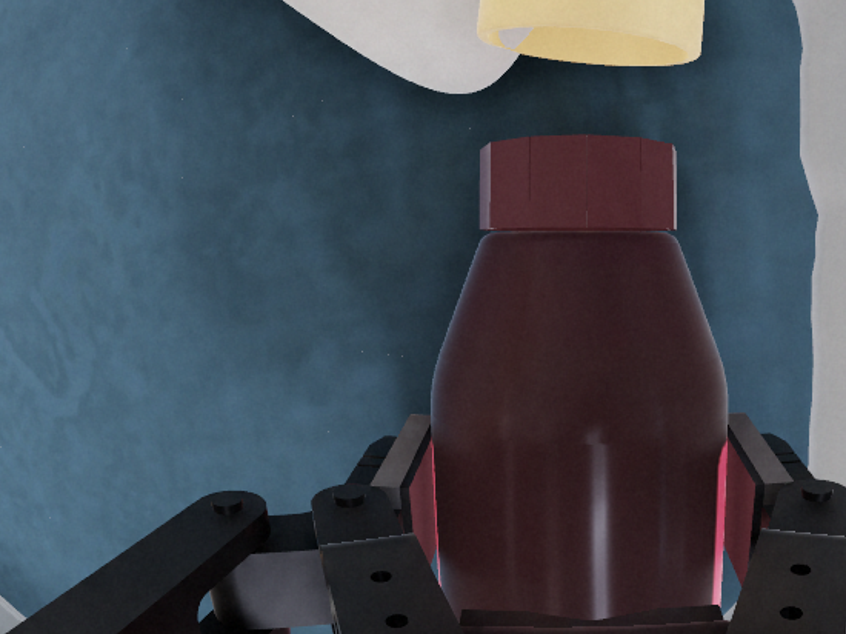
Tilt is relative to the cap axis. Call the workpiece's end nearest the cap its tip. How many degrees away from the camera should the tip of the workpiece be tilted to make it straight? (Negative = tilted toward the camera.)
-6.4°
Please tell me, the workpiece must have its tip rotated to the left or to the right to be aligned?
To the right.
